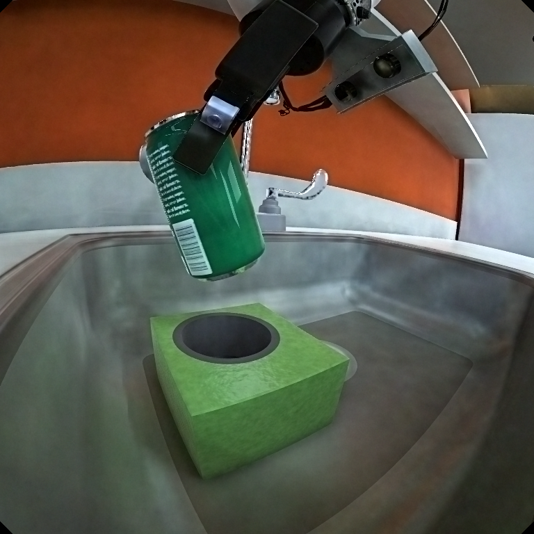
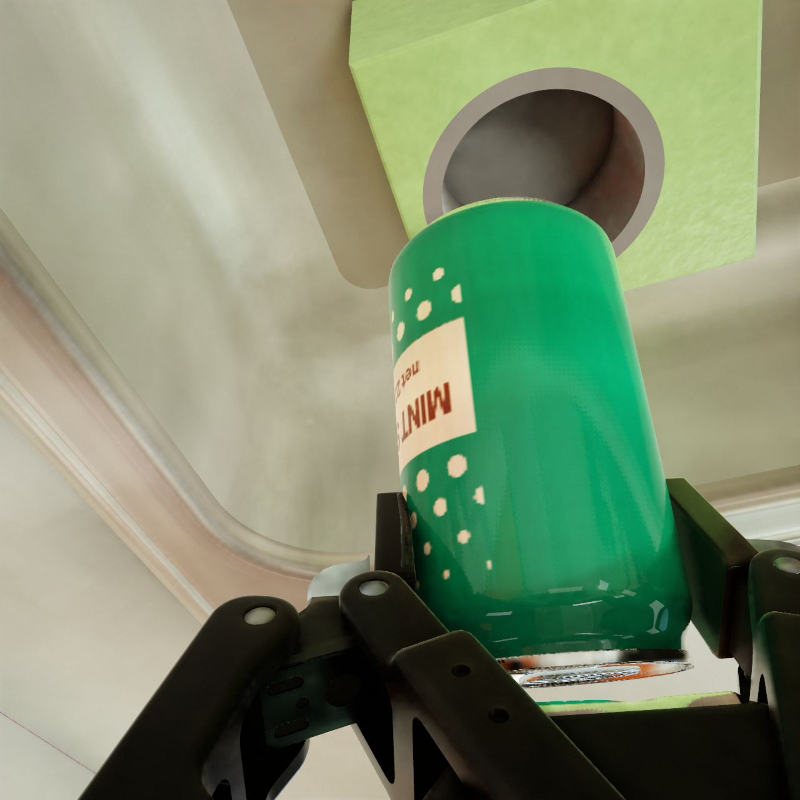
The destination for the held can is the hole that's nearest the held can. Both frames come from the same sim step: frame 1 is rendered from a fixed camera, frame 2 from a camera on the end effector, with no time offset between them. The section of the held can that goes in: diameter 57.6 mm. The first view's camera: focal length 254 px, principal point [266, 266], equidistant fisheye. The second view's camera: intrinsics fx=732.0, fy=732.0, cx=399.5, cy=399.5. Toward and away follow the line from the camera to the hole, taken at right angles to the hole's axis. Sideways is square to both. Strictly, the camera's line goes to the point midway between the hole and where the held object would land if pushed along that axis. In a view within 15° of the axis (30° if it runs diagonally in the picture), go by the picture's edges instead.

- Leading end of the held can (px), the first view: [229, 266]
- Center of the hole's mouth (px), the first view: [226, 333]
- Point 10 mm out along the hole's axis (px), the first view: [226, 320]
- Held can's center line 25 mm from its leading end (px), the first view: [217, 233]
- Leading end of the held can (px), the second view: [496, 257]
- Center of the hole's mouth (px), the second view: [542, 191]
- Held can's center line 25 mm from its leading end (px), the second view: [508, 341]
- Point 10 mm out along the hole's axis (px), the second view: [548, 207]
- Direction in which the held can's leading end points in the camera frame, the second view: [-0.06, -0.90, 0.42]
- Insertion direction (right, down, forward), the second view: [-0.03, -0.68, 0.73]
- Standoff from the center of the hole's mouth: 42.5 mm
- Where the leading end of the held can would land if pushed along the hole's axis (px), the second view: [478, 182]
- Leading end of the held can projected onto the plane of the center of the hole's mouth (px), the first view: [227, 321]
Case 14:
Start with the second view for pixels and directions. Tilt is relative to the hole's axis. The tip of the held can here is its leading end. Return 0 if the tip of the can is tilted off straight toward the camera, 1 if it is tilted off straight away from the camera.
0
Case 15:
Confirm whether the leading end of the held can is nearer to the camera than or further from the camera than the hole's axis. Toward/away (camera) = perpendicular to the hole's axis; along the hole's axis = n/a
Nearer
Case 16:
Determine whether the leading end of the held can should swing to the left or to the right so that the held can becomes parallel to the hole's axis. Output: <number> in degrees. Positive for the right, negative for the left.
-6
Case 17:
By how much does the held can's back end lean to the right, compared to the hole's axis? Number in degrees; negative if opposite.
-6
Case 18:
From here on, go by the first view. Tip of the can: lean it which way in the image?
Left
